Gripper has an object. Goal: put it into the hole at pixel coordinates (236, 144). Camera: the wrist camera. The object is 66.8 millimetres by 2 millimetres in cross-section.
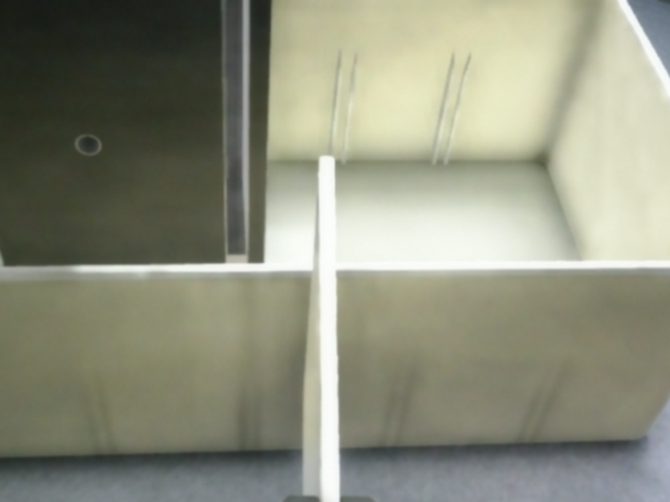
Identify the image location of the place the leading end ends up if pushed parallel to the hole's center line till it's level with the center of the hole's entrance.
(296, 116)

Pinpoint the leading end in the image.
(316, 292)

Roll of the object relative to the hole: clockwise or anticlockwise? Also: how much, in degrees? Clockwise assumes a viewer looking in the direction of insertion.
Anticlockwise, 1°

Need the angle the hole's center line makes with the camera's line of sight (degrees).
39°

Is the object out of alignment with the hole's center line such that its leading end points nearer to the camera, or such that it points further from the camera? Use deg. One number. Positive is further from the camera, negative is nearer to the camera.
-5

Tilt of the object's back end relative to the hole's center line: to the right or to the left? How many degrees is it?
Left, 5°

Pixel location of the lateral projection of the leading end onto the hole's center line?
(243, 320)

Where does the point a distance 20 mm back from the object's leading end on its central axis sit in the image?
(316, 388)

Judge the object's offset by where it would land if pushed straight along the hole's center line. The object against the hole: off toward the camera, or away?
toward the camera

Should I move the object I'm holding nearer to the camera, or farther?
I should move it farther.

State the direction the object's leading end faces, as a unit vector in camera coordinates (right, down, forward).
[0.01, -0.81, 0.58]

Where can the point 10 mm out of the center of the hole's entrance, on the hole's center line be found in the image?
(237, 174)

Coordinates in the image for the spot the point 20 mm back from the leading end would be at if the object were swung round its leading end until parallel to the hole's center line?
(326, 383)

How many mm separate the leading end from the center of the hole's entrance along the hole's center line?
51 mm
